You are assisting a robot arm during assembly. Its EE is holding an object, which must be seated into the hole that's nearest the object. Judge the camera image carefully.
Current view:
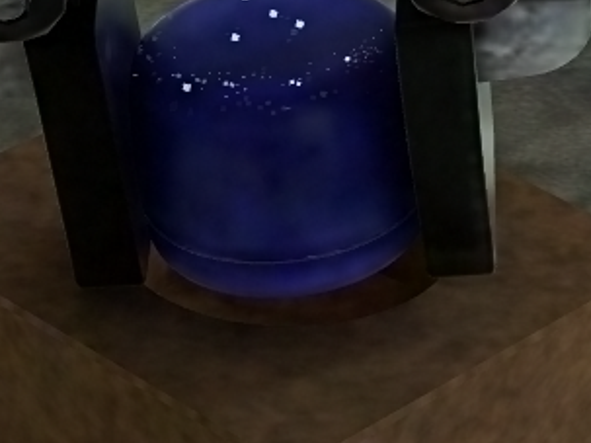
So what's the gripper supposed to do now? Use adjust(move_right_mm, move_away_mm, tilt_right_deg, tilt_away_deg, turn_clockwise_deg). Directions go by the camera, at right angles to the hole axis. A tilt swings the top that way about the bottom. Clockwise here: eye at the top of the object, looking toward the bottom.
adjust(-0.3, 6.8, 5, 1, 0)

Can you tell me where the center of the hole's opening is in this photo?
(287,233)

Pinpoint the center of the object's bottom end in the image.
(290,227)

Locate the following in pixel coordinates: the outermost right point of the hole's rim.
(459,234)

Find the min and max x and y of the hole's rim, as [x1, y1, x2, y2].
[116, 149, 459, 326]

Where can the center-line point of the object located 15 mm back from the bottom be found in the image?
(277,103)

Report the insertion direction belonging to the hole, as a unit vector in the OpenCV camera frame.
[-0.04, 0.86, 0.51]

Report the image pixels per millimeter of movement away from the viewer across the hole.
4.9

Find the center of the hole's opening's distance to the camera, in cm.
35.5 cm

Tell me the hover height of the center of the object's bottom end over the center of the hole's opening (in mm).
4.8

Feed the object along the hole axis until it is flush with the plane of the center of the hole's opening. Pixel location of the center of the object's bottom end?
(290,266)
